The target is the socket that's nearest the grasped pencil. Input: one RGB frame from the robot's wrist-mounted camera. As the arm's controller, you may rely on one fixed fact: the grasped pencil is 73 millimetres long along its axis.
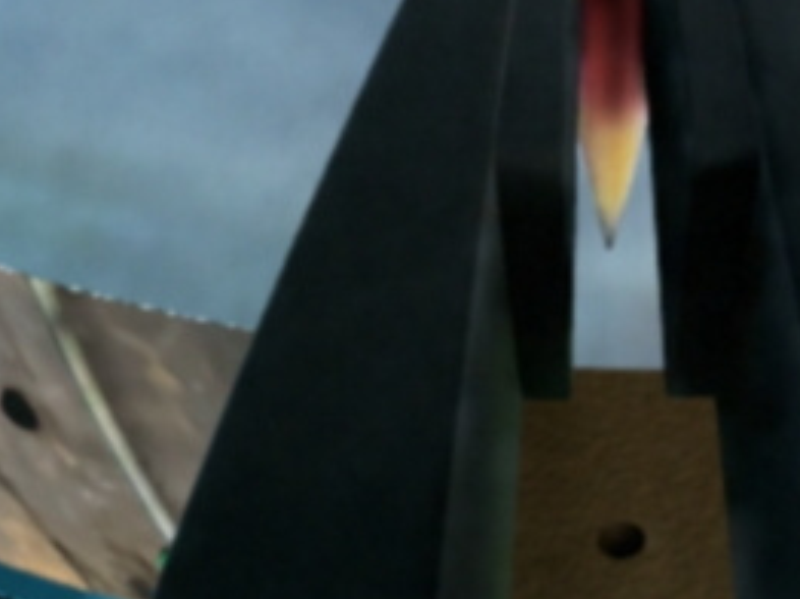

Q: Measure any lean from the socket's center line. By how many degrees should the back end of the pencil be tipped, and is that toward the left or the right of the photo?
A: 4.7°, toward the left.
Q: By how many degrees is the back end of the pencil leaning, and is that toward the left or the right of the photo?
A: 4.7°, toward the right.
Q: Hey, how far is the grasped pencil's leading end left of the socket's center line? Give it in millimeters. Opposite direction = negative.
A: -2.3
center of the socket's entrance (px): (620, 540)
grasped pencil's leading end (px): (609, 249)
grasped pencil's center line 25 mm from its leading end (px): (611, 32)
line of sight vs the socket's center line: 32.8°
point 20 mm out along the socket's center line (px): (610, 459)
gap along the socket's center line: 53.8 mm
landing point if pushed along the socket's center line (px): (636, 528)
